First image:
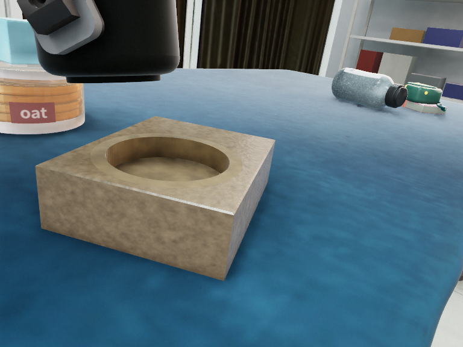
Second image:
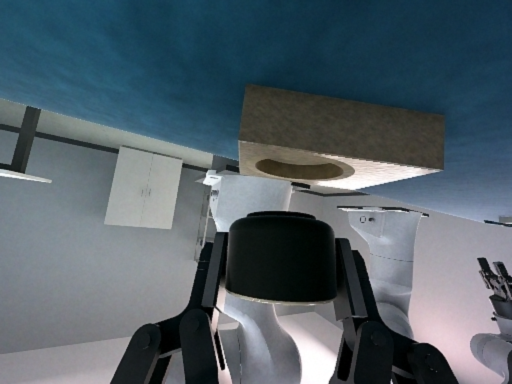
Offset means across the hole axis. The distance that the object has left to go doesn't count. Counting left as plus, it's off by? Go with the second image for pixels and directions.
7.5 mm
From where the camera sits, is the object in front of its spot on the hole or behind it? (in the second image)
in front
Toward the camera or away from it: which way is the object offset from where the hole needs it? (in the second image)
Toward
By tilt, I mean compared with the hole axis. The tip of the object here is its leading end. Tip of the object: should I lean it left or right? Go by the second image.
Right.
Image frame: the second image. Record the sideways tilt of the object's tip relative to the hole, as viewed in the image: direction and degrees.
Left, 5°
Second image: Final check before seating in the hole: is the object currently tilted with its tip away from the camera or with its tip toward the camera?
It is tilted with its tip 9° away from the camera.
